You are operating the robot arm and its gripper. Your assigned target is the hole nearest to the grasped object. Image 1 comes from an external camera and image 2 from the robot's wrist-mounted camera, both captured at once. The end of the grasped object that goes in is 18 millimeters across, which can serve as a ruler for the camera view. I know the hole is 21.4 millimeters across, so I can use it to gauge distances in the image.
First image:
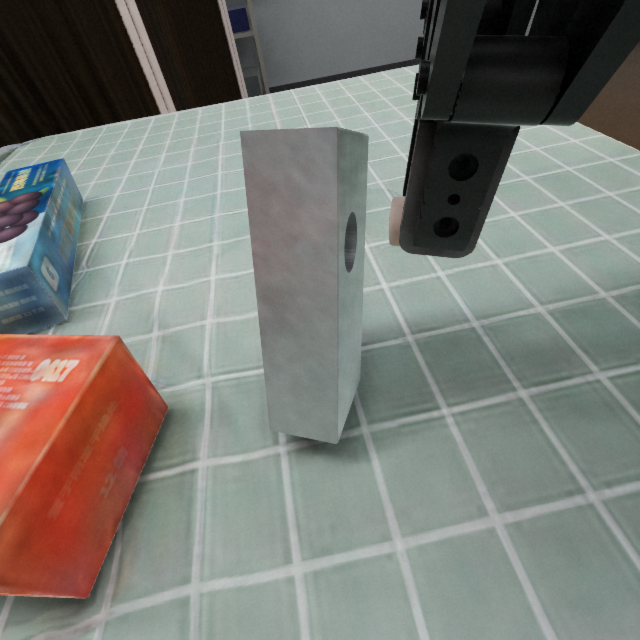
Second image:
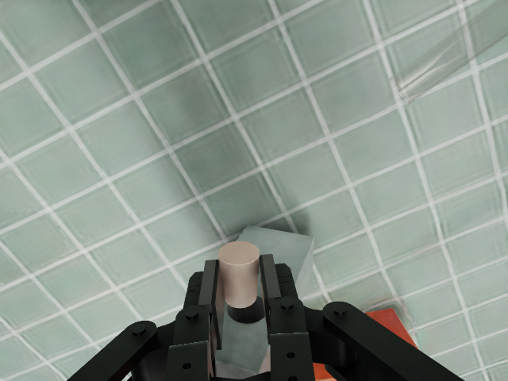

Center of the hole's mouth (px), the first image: (351, 242)
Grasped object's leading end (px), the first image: (391, 221)
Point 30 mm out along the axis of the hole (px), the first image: (437, 247)
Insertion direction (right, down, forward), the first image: [-0.96, -0.11, 0.27]
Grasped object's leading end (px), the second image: (240, 297)
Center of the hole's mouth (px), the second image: (247, 308)
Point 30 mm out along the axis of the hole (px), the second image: (246, 261)
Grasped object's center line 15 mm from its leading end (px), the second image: (239, 272)
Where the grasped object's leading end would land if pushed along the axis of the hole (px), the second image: (241, 318)
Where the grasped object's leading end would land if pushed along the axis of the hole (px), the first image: (351, 220)
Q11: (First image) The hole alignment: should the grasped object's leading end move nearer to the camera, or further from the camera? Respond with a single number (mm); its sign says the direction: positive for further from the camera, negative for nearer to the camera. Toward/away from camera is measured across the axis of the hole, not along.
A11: 1.1
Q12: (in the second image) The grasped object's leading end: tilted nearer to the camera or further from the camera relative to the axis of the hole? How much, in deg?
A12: 1° further
